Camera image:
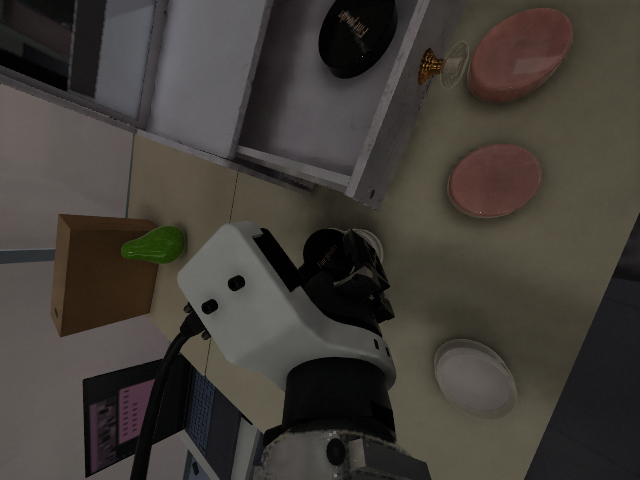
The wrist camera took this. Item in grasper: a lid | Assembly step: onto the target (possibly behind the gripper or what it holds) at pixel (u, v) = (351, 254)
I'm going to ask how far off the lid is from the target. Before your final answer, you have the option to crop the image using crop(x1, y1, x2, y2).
crop(270, 190, 400, 320)
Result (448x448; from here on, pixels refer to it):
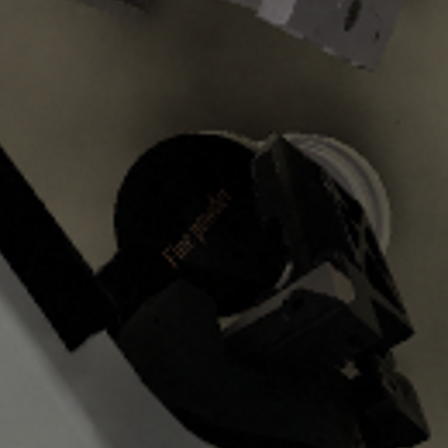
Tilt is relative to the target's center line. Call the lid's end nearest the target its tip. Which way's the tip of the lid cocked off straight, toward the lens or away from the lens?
Away
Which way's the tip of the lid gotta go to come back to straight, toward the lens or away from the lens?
Toward
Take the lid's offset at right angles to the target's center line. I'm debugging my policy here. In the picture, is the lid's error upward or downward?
Upward
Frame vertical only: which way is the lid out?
Toward the top
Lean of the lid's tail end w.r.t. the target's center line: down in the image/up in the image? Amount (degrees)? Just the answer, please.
down, 7°
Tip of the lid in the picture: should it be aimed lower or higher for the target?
lower
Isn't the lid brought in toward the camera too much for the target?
No
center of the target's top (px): [281, 223]
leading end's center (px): [211, 220]
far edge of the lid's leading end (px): [132, 237]
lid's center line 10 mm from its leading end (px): [200, 226]
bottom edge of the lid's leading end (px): [232, 307]
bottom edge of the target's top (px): [299, 308]
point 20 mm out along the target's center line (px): [256, 229]
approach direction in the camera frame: [0.47, -0.01, 0.88]
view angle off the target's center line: 20°
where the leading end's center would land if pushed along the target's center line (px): [219, 219]
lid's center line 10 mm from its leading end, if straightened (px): [195, 223]
